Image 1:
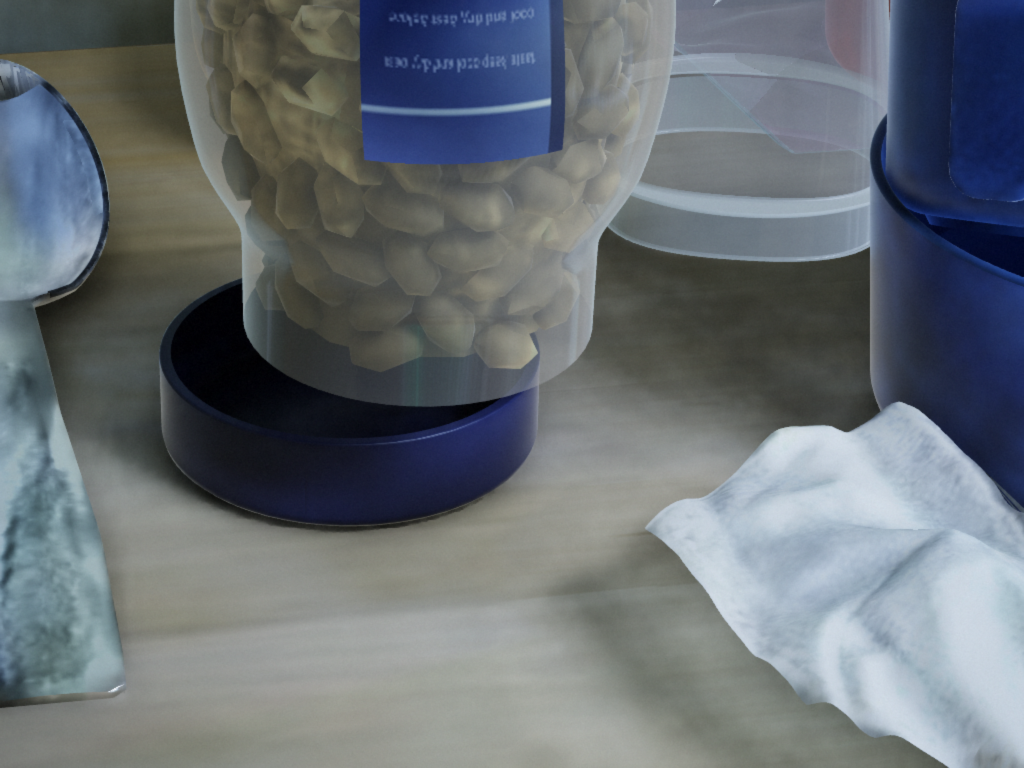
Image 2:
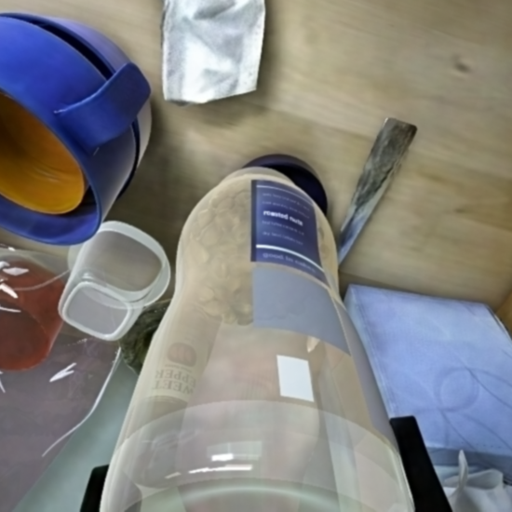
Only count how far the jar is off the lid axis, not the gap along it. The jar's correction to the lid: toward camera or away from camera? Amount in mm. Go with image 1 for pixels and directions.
Toward camera, 5.8 mm.
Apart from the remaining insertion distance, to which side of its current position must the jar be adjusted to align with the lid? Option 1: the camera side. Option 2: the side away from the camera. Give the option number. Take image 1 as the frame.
1
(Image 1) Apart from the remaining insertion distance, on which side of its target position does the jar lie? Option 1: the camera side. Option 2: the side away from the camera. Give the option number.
2
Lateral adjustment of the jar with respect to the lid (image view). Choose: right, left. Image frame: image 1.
Left
